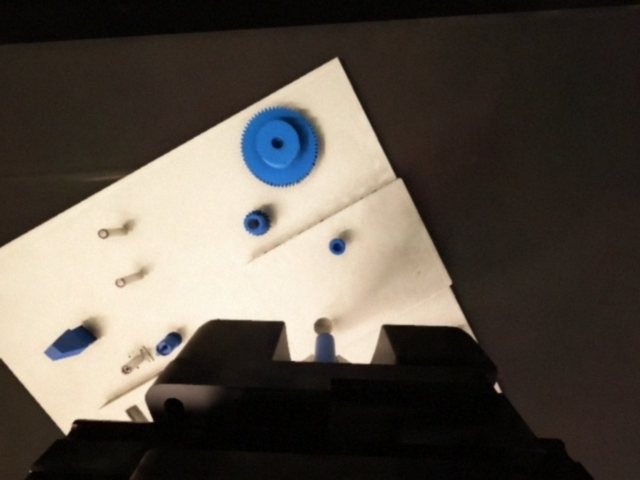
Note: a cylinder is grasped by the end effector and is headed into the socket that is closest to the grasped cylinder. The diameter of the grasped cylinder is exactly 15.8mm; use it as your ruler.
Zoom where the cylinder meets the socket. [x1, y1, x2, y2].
[290, 270, 390, 370]
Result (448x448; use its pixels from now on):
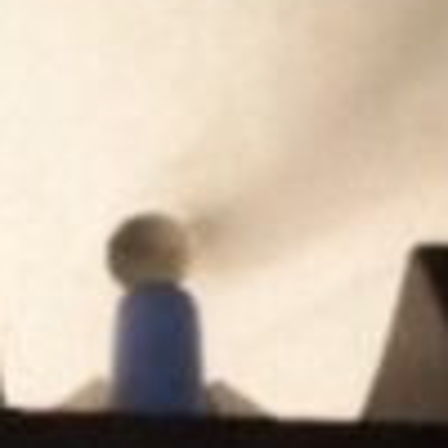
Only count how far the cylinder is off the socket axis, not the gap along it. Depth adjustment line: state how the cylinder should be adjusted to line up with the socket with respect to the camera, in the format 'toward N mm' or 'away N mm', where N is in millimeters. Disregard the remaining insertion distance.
toward 5 mm
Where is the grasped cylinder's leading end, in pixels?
(156, 319)
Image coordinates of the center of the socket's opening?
(150, 254)
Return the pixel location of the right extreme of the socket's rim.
(194, 247)
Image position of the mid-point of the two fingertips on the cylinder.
(153, 403)
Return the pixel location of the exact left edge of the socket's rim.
(107, 261)
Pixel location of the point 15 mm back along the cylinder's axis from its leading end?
(157, 372)
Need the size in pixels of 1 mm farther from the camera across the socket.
4.8
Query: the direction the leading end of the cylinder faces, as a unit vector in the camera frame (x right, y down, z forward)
[0.02, -0.11, 0.99]
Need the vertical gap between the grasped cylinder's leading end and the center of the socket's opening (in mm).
14
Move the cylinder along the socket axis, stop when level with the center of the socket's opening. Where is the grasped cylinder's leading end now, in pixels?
(151, 277)
